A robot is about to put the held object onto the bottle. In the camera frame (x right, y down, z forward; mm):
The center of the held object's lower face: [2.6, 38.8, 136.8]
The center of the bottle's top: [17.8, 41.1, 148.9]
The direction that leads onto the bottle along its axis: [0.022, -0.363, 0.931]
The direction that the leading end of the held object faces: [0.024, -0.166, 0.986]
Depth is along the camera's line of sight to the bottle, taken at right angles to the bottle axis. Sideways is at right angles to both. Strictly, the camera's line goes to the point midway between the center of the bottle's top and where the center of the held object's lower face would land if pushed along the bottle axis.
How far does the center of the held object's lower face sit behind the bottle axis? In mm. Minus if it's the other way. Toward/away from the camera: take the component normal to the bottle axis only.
-8
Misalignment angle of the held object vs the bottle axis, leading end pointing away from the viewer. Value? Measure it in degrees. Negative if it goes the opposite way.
12
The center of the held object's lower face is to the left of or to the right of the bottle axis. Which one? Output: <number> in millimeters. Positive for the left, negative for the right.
14
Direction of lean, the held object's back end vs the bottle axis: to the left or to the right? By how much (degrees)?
Right, 1°
